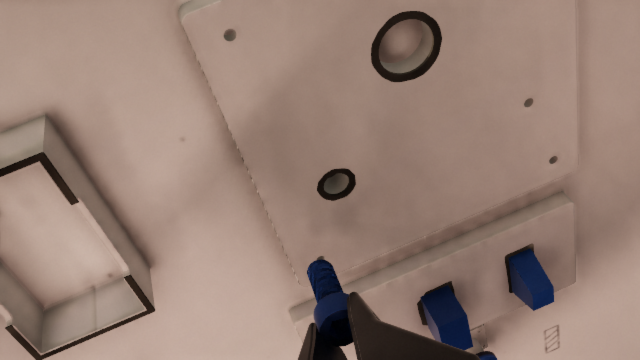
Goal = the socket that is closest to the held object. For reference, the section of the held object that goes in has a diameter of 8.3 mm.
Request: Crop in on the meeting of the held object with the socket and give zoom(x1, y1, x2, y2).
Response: zoom(120, 70, 410, 360)
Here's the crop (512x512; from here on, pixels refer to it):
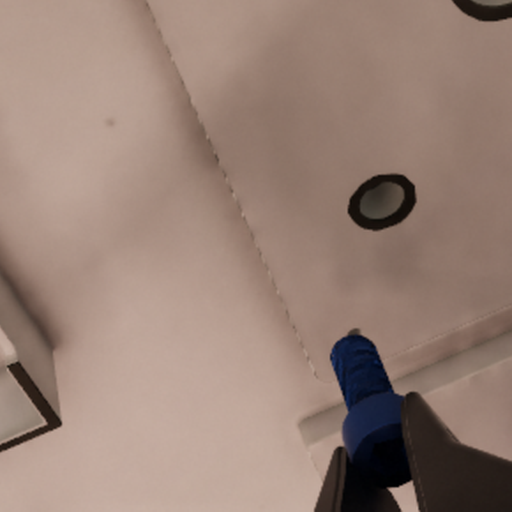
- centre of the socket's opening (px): (382, 202)
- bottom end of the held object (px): (353, 353)
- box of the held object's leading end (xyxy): [330, 333, 376, 373]
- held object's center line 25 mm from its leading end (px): (388, 443)
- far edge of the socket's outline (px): (390, 218)
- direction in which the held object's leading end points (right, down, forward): [-0.22, -0.44, 0.87]
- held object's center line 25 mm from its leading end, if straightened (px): (398, 459)
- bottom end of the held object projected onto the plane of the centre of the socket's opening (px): (323, 285)

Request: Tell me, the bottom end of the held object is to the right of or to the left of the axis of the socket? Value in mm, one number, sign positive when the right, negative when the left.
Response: -17

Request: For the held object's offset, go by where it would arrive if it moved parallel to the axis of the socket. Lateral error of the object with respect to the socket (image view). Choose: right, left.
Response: Left

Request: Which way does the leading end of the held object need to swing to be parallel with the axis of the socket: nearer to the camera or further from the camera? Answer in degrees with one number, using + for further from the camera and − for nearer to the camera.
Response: -10

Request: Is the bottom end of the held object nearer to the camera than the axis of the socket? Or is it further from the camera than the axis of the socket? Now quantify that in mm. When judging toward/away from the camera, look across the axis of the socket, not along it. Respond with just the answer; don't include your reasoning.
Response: further, 12 mm
